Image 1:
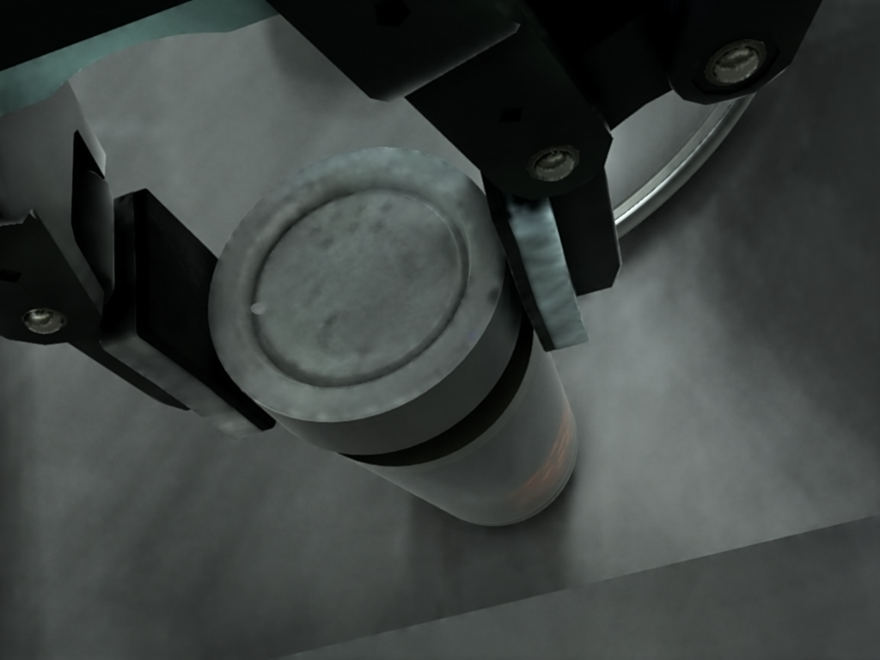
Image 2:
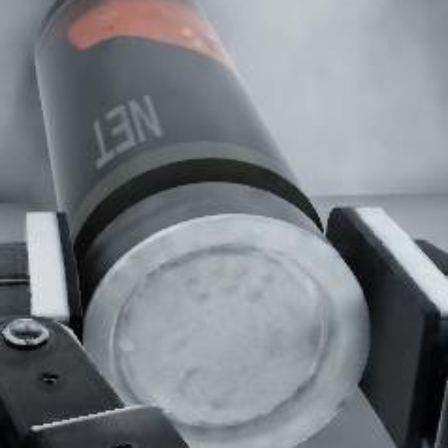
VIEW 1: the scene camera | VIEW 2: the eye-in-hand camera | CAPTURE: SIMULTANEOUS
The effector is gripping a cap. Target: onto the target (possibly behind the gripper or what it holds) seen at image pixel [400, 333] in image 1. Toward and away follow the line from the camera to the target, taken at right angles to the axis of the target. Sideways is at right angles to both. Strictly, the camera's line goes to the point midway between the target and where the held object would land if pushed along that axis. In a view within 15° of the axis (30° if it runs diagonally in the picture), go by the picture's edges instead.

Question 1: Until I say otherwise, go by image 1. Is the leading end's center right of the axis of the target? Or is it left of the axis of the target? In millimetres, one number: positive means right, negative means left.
-0.3
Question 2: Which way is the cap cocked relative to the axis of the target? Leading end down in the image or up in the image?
Down
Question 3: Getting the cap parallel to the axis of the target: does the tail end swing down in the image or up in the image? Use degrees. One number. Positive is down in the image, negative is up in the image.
9
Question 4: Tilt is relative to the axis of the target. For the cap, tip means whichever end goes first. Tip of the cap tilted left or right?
Right
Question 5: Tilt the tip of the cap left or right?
Left
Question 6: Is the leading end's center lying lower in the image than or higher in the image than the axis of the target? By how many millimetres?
Lower, 0.6 mm
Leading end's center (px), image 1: [380, 318]
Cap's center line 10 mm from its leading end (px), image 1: [356, 283]
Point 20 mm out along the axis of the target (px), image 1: [358, 288]
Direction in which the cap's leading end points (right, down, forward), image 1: [0.26, 0.45, 0.86]
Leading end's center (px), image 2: [204, 304]
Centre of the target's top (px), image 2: [196, 267]
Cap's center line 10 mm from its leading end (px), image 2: [219, 338]
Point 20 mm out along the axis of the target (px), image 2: [223, 348]
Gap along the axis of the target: 9.2 mm
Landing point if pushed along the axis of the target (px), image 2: [193, 269]
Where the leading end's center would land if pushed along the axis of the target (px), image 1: [398, 337]
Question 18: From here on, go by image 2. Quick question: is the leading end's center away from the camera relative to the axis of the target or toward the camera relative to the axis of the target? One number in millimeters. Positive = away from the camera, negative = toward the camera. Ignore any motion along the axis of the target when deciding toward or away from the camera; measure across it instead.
0.3
